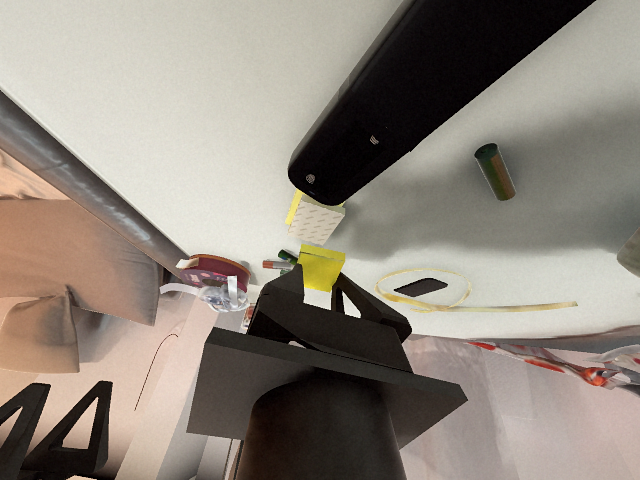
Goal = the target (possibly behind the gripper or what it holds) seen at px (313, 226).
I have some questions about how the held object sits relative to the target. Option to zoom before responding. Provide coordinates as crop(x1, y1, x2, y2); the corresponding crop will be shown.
crop(260, 180, 390, 310)
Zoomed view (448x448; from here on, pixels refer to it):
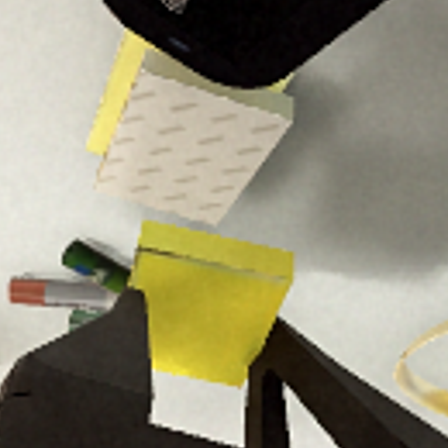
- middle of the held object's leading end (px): (198, 297)
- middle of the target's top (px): (183, 158)
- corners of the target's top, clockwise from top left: (140, 69), (292, 119), (215, 226), (93, 191)
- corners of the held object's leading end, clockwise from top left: (143, 217), (295, 251), (243, 361), (118, 335)
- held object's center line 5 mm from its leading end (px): (196, 313)
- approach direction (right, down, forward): [0.11, -0.82, 0.56]
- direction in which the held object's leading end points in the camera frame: [0.10, -0.69, 0.71]
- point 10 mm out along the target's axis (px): (178, 191)
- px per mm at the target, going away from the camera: 2.5
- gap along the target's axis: 27 mm
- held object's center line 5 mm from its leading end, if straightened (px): (196, 315)
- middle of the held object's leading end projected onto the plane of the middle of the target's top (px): (209, 210)
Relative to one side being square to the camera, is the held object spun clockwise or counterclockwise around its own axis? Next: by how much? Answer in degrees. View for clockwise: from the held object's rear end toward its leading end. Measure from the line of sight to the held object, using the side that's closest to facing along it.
clockwise, 7 degrees
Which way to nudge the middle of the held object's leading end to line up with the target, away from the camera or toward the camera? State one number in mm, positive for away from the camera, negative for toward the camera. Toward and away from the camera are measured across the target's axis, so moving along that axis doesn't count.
-21
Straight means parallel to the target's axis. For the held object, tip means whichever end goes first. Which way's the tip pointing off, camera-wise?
Away from the camera.
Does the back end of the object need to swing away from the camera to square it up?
Yes
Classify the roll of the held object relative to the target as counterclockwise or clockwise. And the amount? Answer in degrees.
counterclockwise, 9 degrees
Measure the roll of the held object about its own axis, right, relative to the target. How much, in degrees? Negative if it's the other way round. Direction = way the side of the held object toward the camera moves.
-9
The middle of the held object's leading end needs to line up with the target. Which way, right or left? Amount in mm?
left, 9 mm
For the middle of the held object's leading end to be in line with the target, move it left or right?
left
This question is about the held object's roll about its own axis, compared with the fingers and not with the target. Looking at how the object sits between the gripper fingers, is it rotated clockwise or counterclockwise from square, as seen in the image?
Counterclockwise
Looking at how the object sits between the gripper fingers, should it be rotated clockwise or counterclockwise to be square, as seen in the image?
Clockwise
